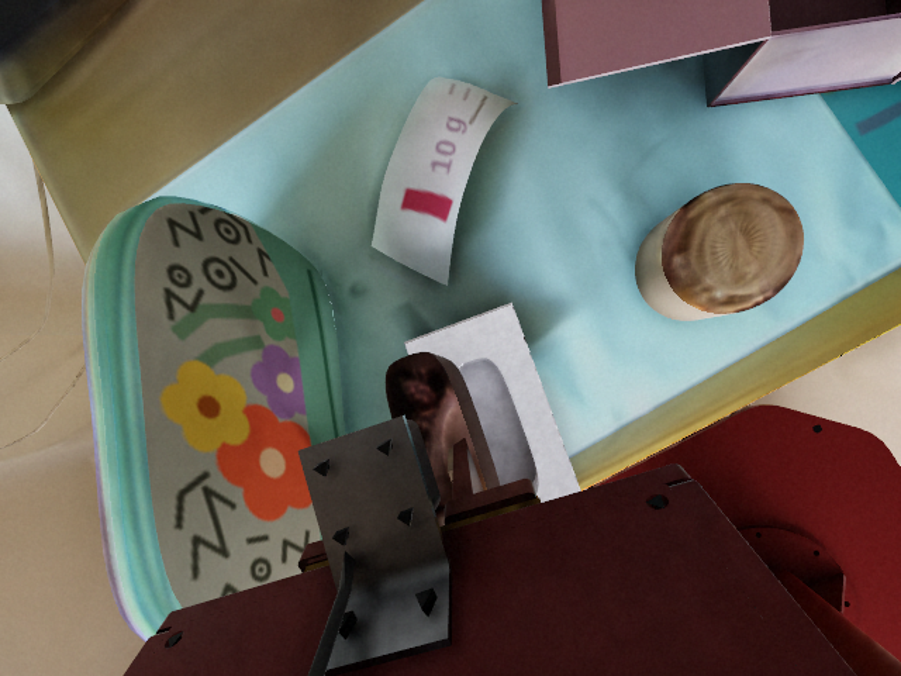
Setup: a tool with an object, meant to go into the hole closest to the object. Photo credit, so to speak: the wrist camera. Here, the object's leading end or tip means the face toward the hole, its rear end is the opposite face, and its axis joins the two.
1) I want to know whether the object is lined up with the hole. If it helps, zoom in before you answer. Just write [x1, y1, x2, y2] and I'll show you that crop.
[390, 240, 670, 520]
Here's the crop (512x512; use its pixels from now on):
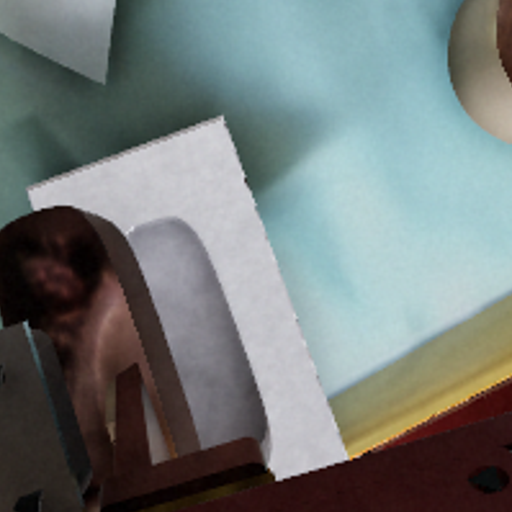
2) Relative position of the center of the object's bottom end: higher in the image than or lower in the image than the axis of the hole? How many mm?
higher, 1.9 mm
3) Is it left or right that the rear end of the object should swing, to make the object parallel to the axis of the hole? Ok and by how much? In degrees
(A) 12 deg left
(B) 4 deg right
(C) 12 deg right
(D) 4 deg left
B
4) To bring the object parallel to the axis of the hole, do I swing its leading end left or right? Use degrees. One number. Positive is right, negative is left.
-4
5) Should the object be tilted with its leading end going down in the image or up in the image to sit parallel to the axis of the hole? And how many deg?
up, 6 deg
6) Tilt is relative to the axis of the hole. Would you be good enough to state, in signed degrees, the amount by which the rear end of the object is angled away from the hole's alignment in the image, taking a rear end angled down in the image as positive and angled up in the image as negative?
-6°
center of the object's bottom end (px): [120, 369]
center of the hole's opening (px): [193, 350]
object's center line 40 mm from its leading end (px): [84, 390]
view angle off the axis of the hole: 11 deg
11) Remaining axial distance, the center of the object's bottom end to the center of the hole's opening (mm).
Unclear when looking along the axis: roughly 22 to 48 mm. A look from the side would settle it.
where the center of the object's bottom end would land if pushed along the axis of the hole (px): [133, 342]
